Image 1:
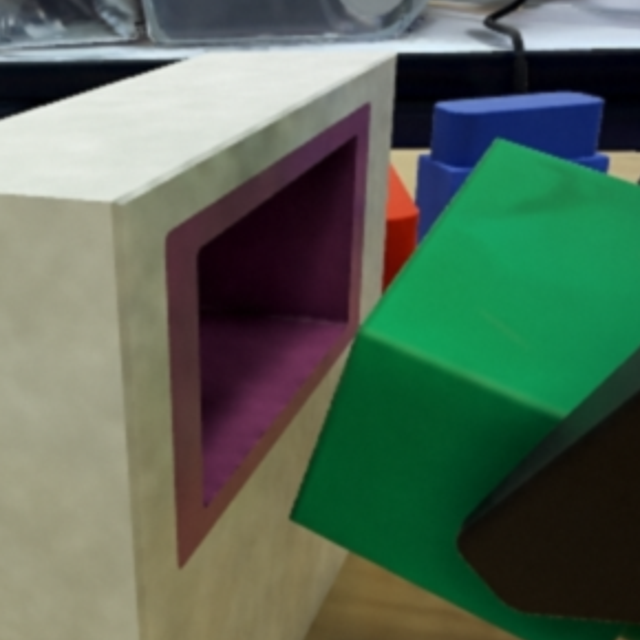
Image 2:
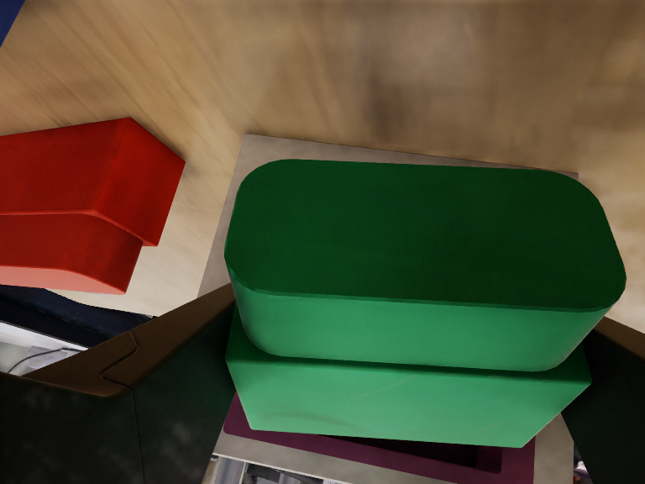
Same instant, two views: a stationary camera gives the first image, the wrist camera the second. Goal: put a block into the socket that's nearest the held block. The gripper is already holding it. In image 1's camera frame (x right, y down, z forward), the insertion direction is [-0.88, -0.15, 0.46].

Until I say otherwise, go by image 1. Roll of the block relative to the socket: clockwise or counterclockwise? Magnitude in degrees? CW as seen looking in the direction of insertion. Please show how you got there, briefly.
Across its leading end, its midline runs from (368, 394) to (440, 214)
Matched to the socket, that would run from (364, 401) to (444, 209)
So it's rolled about 8° counterclockwise
Answer: counterclockwise, 8°

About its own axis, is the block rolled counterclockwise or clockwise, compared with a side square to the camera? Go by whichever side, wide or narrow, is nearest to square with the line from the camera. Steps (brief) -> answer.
Across its leading end, its midline runs from (368, 394) to (440, 214)
Square to the camera, that would run from (354, 412) to (451, 206)
So it's rolled about 32° counterclockwise
Answer: counterclockwise

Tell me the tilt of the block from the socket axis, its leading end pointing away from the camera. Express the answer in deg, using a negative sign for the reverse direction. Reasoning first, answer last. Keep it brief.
If it were straight, the block would be seen about 79° from end-on
It's seen about 85° from end-on
Its tail end leans 85 - 79 = 6° away from the camera, so its leading end points toward the camera
Answer: -6
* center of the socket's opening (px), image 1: (290, 297)
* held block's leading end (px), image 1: (401, 311)
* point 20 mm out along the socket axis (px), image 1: (430, 313)
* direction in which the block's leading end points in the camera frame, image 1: [-0.84, -0.42, 0.34]
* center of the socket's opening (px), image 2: (382, 381)
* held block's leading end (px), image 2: (384, 374)
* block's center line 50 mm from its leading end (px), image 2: (412, 256)
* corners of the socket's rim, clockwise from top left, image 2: (280, 302), (509, 341), (501, 475), (253, 422)
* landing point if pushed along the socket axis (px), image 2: (382, 381)
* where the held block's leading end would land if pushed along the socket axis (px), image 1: (290, 298)
